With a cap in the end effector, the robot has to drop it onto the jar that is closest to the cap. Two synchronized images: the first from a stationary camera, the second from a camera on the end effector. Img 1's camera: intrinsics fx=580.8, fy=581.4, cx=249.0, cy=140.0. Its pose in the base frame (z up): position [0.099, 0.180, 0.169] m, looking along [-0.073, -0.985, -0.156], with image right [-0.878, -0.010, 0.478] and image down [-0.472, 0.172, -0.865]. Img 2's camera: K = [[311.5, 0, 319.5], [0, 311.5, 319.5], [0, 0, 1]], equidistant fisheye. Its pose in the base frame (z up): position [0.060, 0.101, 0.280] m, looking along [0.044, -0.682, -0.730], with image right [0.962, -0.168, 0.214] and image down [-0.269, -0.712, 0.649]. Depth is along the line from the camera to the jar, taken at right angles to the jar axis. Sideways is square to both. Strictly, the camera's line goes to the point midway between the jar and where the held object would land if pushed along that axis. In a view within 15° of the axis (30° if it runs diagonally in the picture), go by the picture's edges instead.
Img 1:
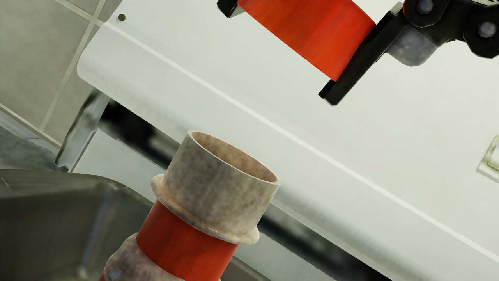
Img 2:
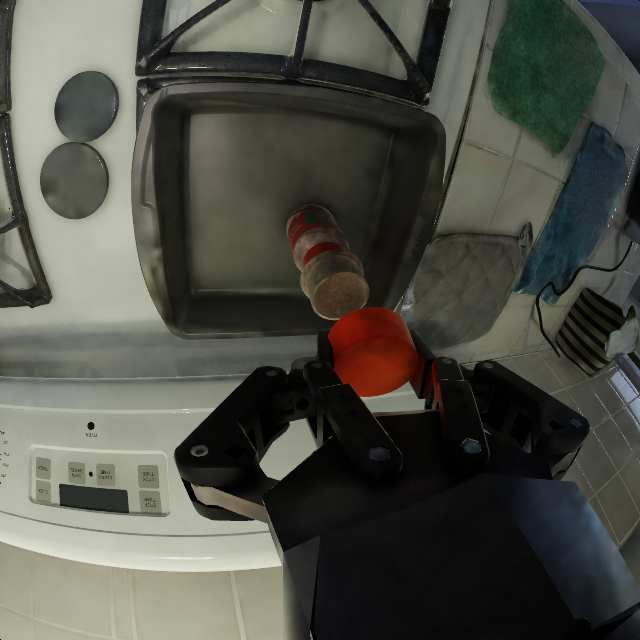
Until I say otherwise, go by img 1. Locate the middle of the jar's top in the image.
(235, 155)
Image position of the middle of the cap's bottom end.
(286, 43)
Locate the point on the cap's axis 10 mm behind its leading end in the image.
(305, 19)
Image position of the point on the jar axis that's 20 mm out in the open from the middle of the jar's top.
(261, 107)
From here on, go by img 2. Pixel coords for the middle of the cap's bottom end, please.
(368, 339)
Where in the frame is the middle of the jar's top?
(341, 297)
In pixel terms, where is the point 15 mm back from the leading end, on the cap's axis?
(372, 360)
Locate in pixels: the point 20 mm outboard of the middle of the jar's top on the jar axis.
(349, 317)
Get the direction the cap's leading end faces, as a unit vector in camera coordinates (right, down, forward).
[-0.05, -0.65, 0.76]
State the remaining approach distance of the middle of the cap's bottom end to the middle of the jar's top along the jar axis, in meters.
0.0439 m
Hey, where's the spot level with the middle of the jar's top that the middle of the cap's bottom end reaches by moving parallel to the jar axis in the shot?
(345, 290)
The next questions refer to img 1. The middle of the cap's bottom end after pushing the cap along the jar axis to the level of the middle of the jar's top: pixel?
(226, 153)
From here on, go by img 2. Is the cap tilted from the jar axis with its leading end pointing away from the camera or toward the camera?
away
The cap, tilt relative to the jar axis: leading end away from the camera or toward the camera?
away
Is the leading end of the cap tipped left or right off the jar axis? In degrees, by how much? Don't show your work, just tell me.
right, 8 deg
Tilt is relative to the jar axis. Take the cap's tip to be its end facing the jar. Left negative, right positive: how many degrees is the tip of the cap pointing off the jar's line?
8°
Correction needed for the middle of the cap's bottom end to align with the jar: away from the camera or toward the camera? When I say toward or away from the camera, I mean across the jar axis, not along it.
away
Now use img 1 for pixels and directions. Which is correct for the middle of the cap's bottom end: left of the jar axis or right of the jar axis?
left
